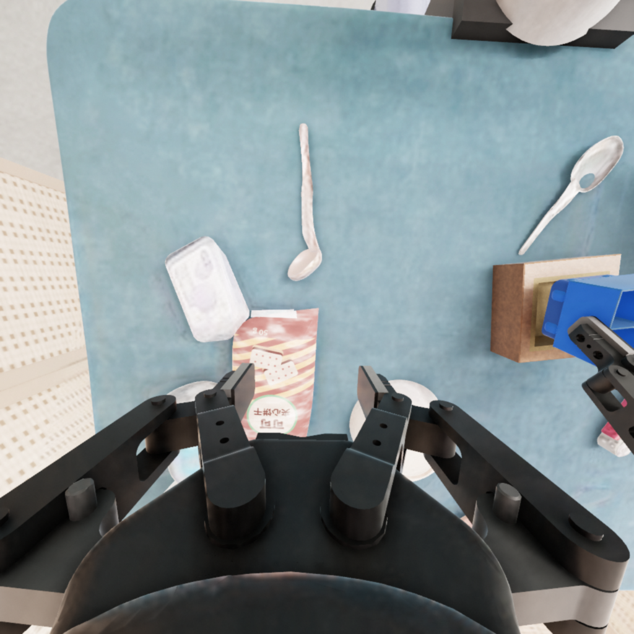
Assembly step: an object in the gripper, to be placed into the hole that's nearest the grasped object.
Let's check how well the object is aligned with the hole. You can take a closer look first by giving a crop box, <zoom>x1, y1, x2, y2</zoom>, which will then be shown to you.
<zoom>454, 250, 634, 430</zoom>
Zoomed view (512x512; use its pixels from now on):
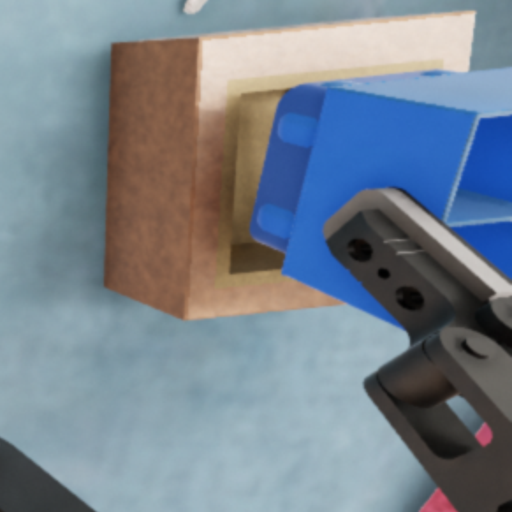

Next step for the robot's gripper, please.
Tilt the object's back end 9.3° up in the image, pivoting on its leading end. Move the object 7 mm down in the image and 10 mm away from the camera. Then push it straight in.

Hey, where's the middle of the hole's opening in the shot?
[326, 176]

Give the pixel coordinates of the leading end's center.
[346, 159]

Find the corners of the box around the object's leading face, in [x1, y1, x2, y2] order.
[244, 66, 457, 244]

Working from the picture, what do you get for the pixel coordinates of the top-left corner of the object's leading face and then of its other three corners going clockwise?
[280, 85], [457, 66], [407, 227], [244, 244]

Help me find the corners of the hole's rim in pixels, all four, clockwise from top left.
[240, 93], [428, 74], [407, 256], [229, 274]

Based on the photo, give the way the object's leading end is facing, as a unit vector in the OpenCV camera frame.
[-0.02, -0.33, 0.94]

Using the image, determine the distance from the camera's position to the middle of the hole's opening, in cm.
35.9 cm

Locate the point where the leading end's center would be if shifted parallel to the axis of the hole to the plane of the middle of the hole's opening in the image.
[307, 155]

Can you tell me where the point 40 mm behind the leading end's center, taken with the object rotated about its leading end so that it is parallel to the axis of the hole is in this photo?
[501, 176]
